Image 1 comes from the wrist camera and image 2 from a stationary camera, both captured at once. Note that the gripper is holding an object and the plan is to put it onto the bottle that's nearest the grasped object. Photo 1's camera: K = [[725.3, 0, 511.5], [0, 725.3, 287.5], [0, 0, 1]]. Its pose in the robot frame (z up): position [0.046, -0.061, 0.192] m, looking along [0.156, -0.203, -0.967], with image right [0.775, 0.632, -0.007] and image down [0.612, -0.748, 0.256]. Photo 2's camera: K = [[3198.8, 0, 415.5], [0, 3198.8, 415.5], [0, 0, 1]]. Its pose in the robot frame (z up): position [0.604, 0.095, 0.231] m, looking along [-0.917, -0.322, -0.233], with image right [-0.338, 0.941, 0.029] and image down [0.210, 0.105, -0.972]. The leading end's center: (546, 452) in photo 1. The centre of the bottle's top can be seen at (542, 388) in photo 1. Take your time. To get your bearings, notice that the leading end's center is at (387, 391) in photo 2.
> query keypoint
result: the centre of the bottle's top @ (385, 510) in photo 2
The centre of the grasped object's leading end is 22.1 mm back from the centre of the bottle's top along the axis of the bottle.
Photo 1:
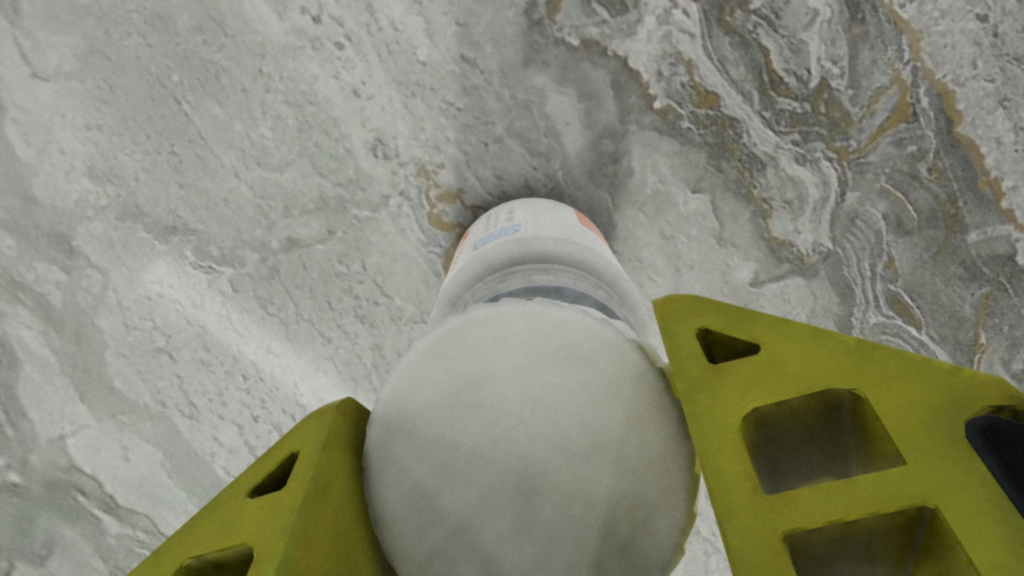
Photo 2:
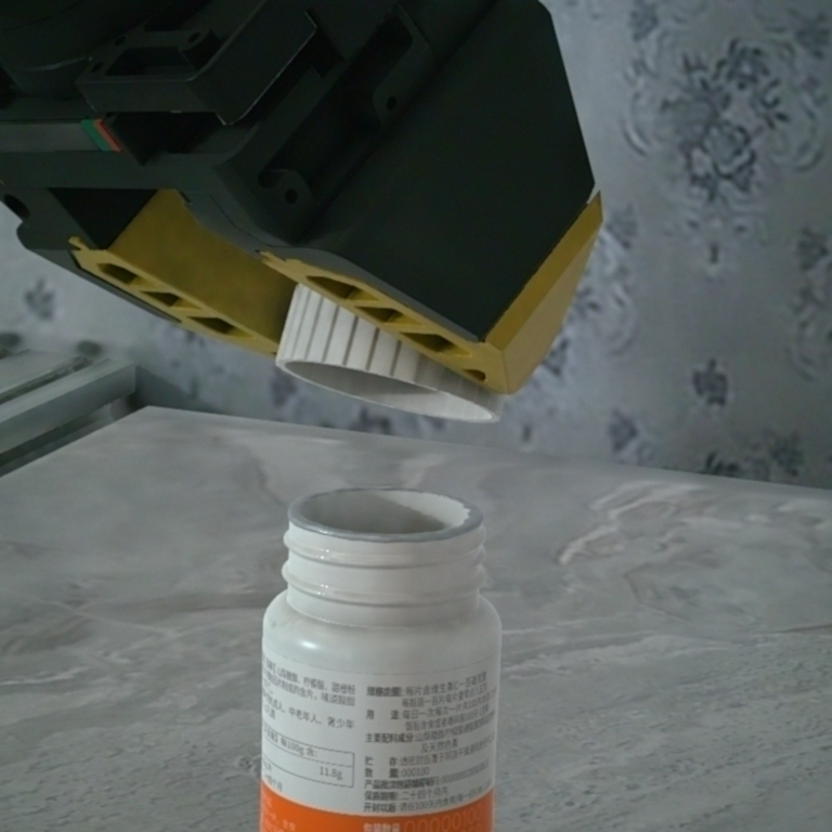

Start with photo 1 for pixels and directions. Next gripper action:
Tilt the object's back end 12.9 degrees to the right and 20.5 degrees further from the camera, pivoting on its leading end. Then guide it straight on.
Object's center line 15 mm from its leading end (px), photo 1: (519, 470)
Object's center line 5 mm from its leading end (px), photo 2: (394, 364)
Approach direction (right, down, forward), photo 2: [-0.03, 0.97, 0.23]
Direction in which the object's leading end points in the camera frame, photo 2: [-0.24, 0.96, -0.12]
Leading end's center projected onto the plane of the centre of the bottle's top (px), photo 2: (384, 510)
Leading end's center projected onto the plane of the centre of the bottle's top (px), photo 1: (541, 389)
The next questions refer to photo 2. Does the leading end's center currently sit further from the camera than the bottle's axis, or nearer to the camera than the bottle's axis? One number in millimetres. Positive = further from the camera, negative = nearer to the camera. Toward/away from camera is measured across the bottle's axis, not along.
0.0
